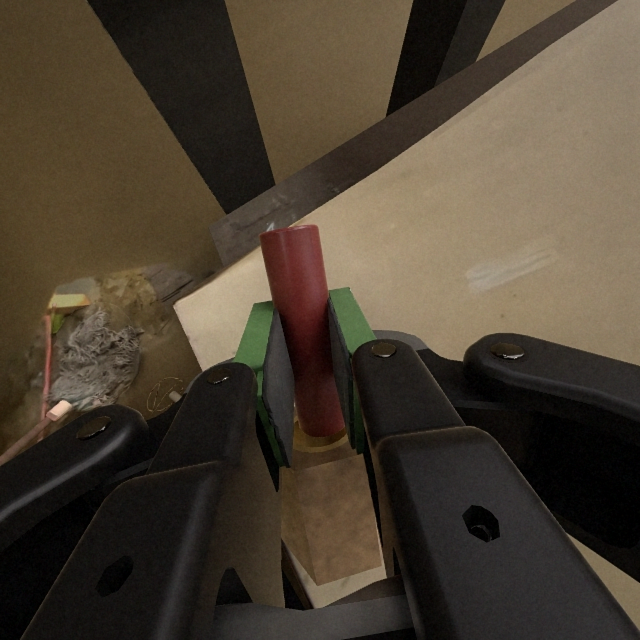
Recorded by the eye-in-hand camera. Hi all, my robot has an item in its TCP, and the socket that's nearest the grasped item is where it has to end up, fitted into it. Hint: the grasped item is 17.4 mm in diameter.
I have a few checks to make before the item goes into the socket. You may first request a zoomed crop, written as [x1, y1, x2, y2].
[160, 180, 440, 460]
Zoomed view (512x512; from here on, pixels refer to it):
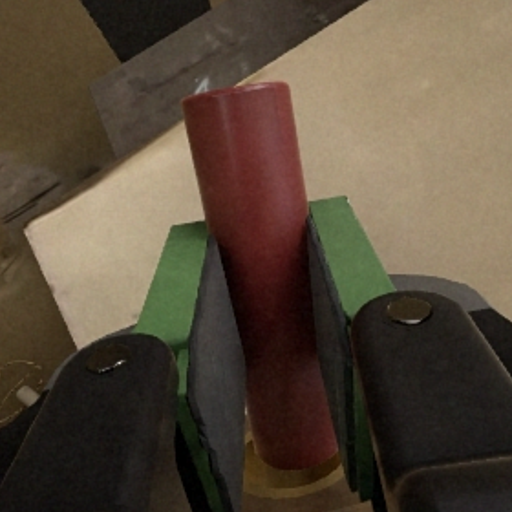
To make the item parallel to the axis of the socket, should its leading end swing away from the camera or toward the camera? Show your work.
If it were straight, the item would be seen about 58° from end-on
It's seen about 54° from end-on
Its back end leans 58 - 54 = 4° toward the camera, so its leading end points away from the camera
=> Toward
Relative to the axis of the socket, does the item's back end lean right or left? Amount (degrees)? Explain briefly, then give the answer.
Leading end at (299,441)
50 mm back along its center line: (252,189)
If it were straight, that would be at (255,186)
The difference has a component of 3.3 px left
At about 5.86 px/mm, that's 3.3 / 5.86 = 0.6 mm
Its back end leans asin(0.6 / 50) = 1° that way, so its leading end points right
=> Left, 1°
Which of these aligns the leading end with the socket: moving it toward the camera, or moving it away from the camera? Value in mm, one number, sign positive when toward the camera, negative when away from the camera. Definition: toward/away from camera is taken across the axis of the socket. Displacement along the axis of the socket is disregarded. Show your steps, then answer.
Leading end at (299,441), socket at (292,451)
Gap along the axis ≈ 2.0 mm
Pushed straight in, it lands at (300,450)
Its miss has a component of 0.8 px toward the camera
Scale that way ≈ 2.99 px/mm
Offset = 0.8 / 2.99 = 0.3 mm
=> -0.3
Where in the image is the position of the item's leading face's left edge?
(254,450)
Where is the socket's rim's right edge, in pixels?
(347,440)
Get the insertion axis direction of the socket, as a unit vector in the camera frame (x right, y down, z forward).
[0.16, 0.97, 0.21]
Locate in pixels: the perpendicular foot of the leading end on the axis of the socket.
(291,442)
